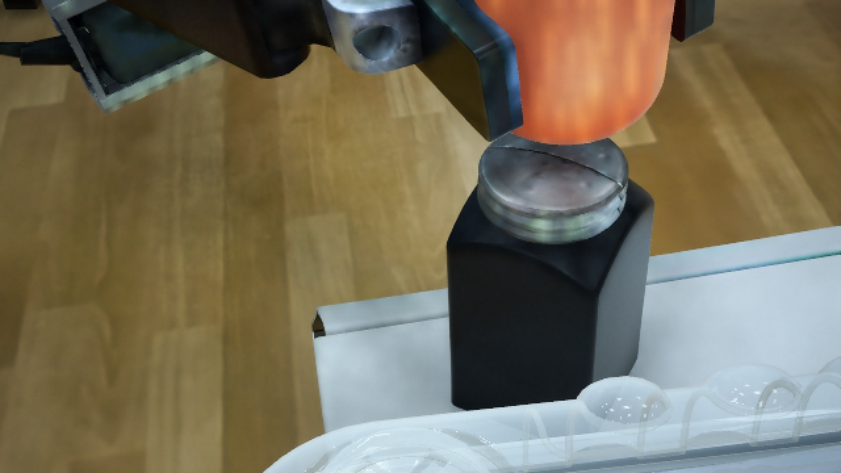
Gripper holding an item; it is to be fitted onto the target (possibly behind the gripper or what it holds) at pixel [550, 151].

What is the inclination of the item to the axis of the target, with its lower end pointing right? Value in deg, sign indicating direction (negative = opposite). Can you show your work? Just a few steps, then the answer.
Lower end at [558, 55]
10 mm back along its center line: [564, 24]
If it were straight, that would be at [558, 9]
The difference has a component of 5.4 px right
At about 5.41 px/mm, that's 5.4 / 5.41 = 1.0 mm
Its top leans asin(1.0 / 10) = 6° that way, so its lower end points left
=> -6
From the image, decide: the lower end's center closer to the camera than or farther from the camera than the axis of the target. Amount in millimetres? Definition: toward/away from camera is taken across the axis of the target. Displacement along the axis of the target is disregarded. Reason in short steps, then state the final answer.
Lower end at [558, 55], target at [550, 151]
Gap along the axis ≈ 23.4 mm
Pushed straight on, it lands at [557, 154]
Its miss has a component of 3.1 px closer to the camera
Scale that way ≈ 2.87 px/mm
Offset = 3.1 / 2.87 = 1.1 mm
=> closer, 1.1 mm
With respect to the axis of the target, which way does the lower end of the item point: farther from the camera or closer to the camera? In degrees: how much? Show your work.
If it were straight, the item would be seen about 59° from end-on
It's seen about 35° from end-on
Its top leans 59 - 35 = 24° closer to the camera, so its lower end points farther from the camera
=> farther, 24°
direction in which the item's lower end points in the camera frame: [-0.01, 0.45, 0.89]
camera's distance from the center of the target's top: 25.4 cm
